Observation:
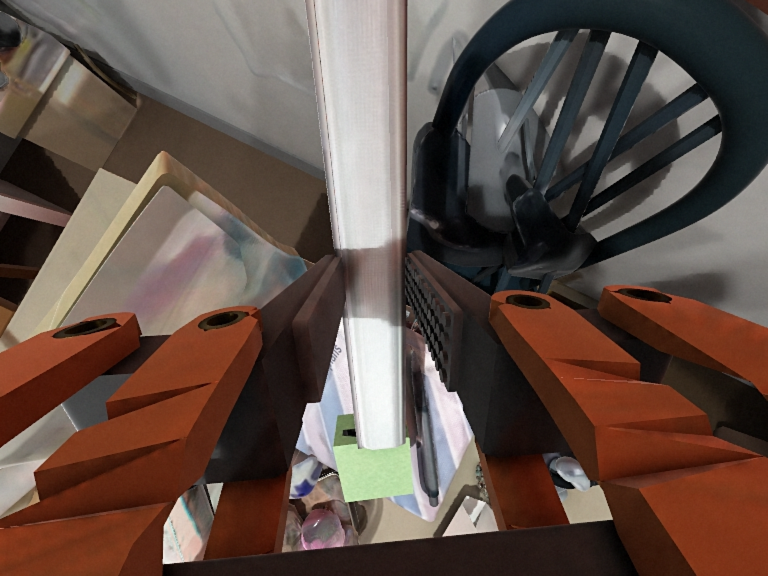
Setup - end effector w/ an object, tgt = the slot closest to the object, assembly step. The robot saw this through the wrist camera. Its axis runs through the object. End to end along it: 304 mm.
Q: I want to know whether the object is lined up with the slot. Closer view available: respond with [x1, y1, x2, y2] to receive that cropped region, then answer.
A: [300, 280, 540, 520]
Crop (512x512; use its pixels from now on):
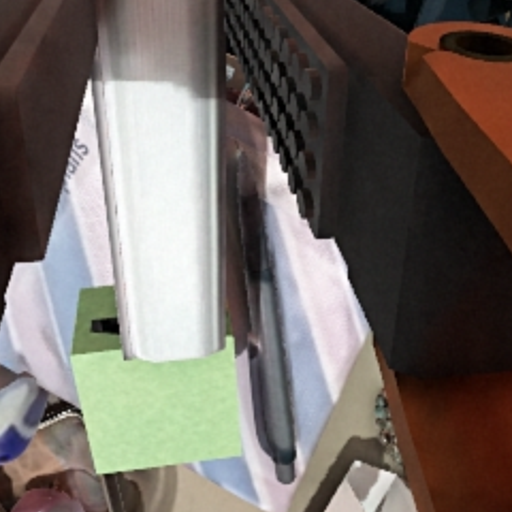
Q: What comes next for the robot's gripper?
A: Tilt the object's tail end 3 degrees left and 4 degrees away from the camera, pivoting on its leading end. Move the object 6.1 mm left and 15.1 mm away from the camera. Then guide it straight in.
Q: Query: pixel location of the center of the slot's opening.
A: x=150, y=322
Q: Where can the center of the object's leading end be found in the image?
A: x=174, y=355
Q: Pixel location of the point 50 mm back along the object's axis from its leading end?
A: x=167, y=230
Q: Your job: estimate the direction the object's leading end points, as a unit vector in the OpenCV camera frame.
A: [0.03, 0.92, 0.40]
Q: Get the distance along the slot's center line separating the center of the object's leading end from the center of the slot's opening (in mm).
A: 3.0 mm
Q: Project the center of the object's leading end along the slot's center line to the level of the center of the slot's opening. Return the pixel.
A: x=175, y=362
